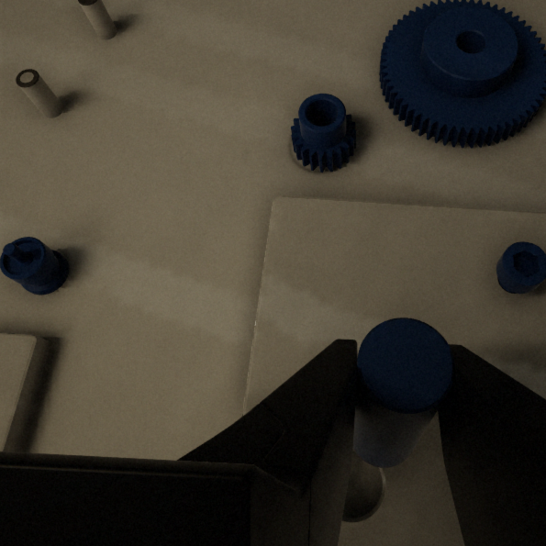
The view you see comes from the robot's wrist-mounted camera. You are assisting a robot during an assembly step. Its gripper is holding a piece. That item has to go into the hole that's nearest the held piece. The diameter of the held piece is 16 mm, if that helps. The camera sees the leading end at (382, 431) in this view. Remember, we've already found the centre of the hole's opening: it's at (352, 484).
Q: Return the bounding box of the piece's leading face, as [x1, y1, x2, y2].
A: [349, 397, 416, 468]

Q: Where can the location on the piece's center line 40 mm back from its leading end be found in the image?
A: (400, 379)

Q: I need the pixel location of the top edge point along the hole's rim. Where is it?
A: (352, 448)

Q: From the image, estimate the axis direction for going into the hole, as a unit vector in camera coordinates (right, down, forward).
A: [0.00, 0.42, 0.91]

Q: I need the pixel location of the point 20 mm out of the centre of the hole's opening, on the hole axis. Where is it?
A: (352, 486)

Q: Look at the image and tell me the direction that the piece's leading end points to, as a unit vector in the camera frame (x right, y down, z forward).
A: [-0.03, 0.55, 0.83]

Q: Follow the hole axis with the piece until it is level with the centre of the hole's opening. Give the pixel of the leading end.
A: (379, 436)

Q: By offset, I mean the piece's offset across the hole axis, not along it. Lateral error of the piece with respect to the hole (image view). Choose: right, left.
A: Right

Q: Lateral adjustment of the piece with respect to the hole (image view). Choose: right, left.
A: Left

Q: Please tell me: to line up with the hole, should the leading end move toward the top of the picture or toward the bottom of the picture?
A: Down

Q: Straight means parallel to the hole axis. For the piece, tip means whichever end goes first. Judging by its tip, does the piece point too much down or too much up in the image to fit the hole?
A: down

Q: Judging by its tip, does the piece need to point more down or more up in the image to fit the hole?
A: up

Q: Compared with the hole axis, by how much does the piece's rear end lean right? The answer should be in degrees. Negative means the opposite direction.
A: +2

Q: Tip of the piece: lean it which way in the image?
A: Right
